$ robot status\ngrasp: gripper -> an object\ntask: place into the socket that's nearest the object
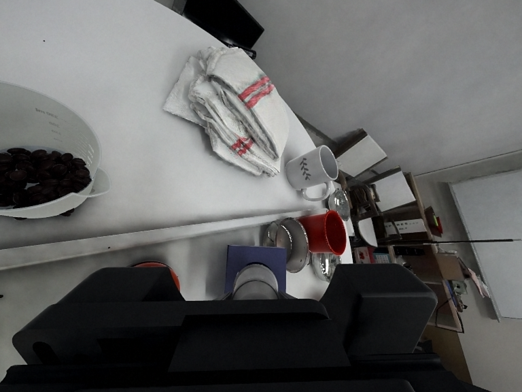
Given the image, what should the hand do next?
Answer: Shift the object 3.7 mm toward the bottom of the picture. Then slide it straight in.
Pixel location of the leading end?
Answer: [255, 287]
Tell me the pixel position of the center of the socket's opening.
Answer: [255, 283]
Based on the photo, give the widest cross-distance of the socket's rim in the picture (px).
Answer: 45
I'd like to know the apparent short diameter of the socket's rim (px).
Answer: 41
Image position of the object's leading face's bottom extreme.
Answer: [255, 312]
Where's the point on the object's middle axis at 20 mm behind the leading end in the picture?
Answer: [255, 293]
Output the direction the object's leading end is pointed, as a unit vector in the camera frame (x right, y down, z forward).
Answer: [-0.03, 0.24, 0.97]
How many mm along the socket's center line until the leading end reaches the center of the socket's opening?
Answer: Can't tell exactly from nearly end-on: roughly 22 to 47 mm. A look from the side would settle it.
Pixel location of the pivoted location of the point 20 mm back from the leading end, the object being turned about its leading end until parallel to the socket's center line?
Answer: [255, 293]
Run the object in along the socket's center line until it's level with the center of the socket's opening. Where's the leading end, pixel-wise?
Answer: [255, 280]
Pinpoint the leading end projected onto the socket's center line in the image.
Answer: [255, 291]
